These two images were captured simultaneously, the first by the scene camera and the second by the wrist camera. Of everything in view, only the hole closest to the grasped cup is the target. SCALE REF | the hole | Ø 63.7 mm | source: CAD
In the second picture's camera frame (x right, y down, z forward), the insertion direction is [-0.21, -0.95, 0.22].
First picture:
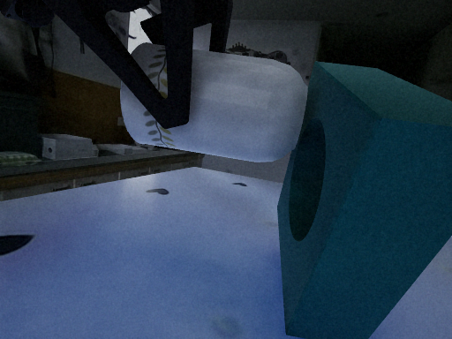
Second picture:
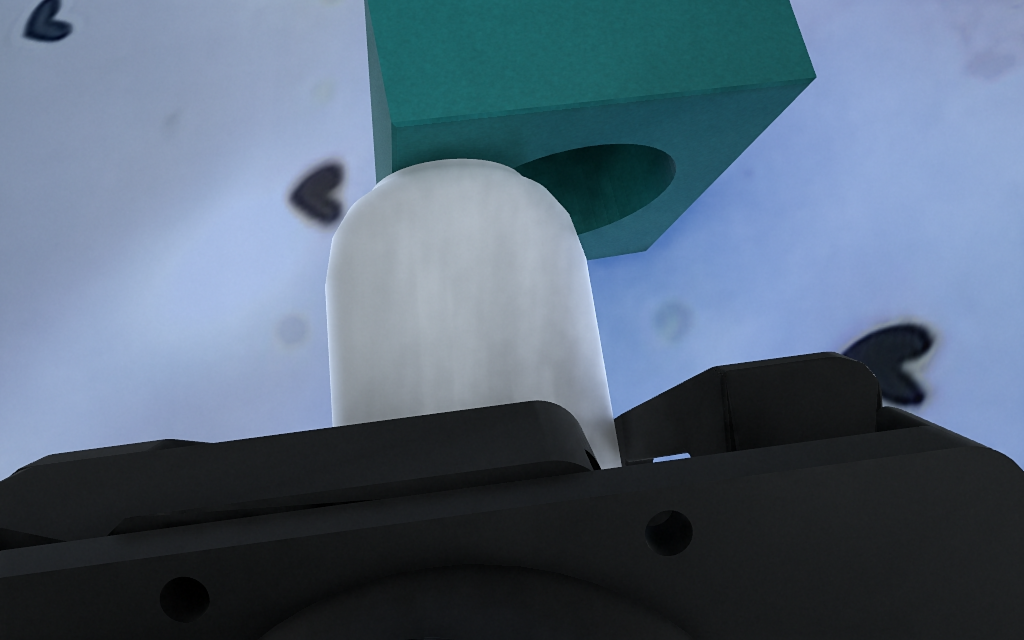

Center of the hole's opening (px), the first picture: (303,179)
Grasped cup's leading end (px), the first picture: (299,118)
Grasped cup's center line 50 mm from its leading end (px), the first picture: (219,106)
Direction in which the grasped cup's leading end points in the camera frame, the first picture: [0.97, 0.18, -0.14]
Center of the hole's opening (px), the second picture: (564,201)
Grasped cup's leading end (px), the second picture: (448,195)
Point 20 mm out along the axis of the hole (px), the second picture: (581,267)
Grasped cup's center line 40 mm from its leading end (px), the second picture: (466,355)
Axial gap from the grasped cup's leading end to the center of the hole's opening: 3 mm
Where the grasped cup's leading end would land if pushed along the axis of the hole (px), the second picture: (446,185)
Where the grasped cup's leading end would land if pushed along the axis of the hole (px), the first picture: (303,119)

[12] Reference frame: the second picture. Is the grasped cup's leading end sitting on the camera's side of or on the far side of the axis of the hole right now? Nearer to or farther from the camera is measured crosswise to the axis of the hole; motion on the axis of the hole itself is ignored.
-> Camera's side

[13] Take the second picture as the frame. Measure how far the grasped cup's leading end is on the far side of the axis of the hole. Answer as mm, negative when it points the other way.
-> -28

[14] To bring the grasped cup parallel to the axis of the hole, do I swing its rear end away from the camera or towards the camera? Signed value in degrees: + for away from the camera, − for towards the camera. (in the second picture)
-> 1

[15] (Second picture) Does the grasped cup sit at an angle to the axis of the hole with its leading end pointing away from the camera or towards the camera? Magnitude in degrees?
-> Away, 1°

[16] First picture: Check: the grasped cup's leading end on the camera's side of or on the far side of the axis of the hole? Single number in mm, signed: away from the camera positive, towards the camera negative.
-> 24

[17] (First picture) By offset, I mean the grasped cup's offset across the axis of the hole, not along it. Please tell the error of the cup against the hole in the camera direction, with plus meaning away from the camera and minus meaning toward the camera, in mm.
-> +24 mm
